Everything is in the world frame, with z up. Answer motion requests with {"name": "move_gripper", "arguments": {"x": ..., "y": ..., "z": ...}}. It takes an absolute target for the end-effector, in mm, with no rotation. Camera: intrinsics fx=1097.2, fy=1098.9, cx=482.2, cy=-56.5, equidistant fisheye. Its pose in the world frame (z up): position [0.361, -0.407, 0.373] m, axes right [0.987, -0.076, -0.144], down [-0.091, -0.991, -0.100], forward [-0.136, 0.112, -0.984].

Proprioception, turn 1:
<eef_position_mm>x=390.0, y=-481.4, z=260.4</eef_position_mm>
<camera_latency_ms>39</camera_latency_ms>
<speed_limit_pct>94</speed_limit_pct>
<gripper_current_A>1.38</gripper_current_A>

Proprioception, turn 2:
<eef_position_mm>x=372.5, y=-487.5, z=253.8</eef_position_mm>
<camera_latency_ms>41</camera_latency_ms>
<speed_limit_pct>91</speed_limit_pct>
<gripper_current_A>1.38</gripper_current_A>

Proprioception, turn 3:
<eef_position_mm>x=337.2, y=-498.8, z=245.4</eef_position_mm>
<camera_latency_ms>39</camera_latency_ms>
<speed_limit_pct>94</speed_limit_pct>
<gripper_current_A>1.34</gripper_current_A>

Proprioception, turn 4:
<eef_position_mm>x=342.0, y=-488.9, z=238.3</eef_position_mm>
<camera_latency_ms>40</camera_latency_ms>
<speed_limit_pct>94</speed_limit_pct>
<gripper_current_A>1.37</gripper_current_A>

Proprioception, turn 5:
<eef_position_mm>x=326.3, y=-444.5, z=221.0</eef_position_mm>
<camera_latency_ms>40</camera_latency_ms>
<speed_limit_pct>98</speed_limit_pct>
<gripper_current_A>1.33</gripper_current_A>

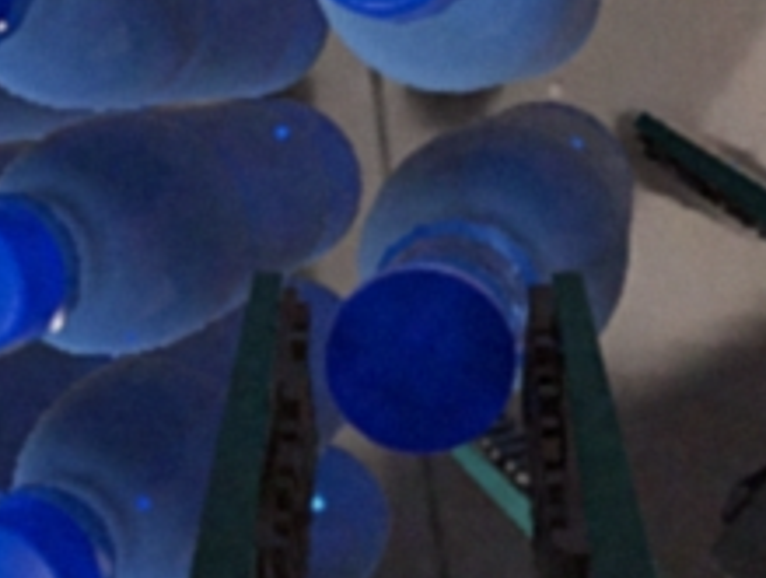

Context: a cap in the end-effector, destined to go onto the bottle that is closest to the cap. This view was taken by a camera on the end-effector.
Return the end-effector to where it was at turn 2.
{"name": "move_gripper", "arguments": {"x": 372.5, "y": -487.5, "z": 253.8}}
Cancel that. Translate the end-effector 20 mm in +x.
{"name": "move_gripper", "arguments": {"x": 346.3, "y": -444.5, "z": 221.0}}
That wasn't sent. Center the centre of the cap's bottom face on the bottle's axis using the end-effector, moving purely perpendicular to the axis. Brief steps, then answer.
Now at x=326.3, y=-444.5, z=221.0
Move by x=2.1, y=2.7, z=0.0
x: 326.3 + 2.1 = 328.4
y: -444.5 + 2.7 = -441.8
z: 221.0 + 0.0 = 221.0
Final answer: {"name": "move_gripper", "arguments": {"x": 328.4, "y": -441.8, "z": 221.0}}
